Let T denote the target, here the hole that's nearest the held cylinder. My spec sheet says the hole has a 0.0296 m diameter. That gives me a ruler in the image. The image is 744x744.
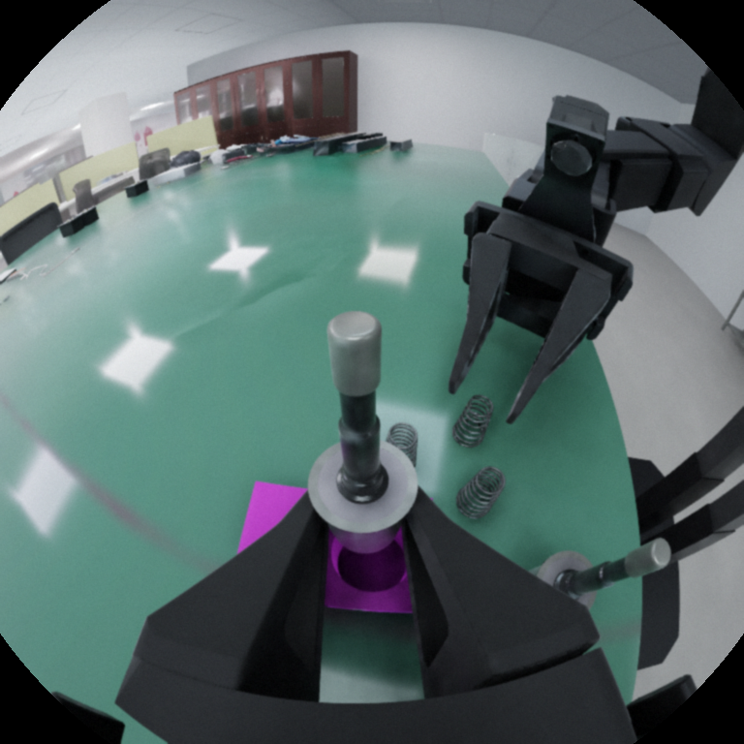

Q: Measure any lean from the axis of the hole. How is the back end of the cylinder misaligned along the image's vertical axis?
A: Tilted up
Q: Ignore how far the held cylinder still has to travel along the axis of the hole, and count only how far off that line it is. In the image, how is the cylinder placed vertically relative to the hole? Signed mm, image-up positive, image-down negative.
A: +11 mm
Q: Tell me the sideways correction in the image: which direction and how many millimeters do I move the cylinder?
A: Right, 3 mm
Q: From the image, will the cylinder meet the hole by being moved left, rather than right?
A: No
